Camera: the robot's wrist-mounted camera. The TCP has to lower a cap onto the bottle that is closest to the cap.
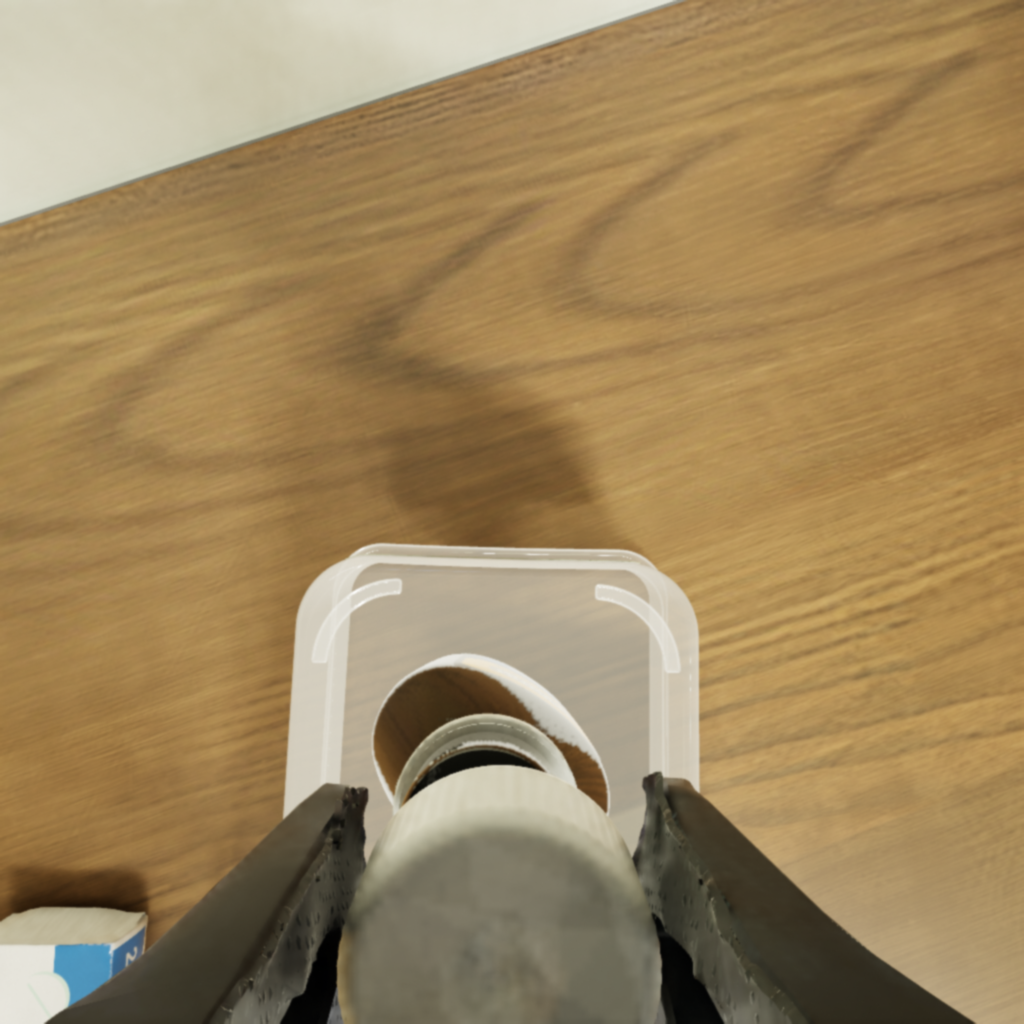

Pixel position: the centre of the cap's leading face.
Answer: [500, 906]
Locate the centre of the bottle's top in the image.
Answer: [483, 836]
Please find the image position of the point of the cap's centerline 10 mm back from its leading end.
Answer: [499, 950]
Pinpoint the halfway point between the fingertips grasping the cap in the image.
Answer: [499, 823]
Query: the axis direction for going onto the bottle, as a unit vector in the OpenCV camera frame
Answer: [0.00, 0.12, 0.99]
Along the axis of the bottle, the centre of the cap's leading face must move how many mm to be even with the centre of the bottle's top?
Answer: Hard to tell when looking along the axis: probably 16 to 29 mm. A side view would settle it.
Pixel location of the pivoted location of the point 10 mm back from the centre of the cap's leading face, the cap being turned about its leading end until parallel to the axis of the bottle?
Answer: [499, 943]
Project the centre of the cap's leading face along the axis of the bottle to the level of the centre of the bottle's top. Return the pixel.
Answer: [502, 837]
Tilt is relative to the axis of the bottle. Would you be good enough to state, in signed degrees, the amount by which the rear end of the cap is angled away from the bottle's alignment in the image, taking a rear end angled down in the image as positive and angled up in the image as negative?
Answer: +4°
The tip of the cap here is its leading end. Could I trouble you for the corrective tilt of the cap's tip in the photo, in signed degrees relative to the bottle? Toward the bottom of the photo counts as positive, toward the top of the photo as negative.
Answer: +4°
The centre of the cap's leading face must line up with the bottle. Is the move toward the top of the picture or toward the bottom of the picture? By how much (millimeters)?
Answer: up, 0.1 mm
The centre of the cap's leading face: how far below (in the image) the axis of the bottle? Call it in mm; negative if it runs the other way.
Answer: 0.1
